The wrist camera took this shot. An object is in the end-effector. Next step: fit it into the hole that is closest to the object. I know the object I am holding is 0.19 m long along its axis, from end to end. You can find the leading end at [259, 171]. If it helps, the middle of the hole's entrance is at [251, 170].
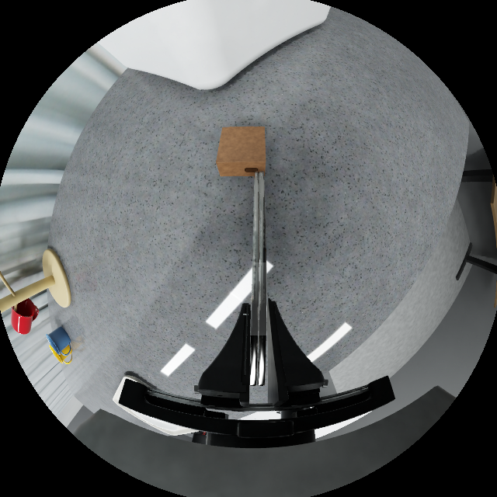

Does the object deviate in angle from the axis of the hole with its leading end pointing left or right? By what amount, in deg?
1 deg left
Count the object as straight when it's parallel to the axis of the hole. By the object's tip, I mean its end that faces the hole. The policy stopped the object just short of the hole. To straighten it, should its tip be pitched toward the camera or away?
Its tip should be pitched away from the camera.
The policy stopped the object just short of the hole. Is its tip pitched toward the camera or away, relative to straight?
Its tip is pitched toward the camera.
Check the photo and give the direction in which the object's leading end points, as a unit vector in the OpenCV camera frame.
[0.01, -1.00, 0.08]
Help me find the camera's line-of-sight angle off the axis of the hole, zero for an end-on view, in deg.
52
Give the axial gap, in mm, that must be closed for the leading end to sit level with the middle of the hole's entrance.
2 mm
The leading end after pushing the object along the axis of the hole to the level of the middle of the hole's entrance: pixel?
[259, 170]
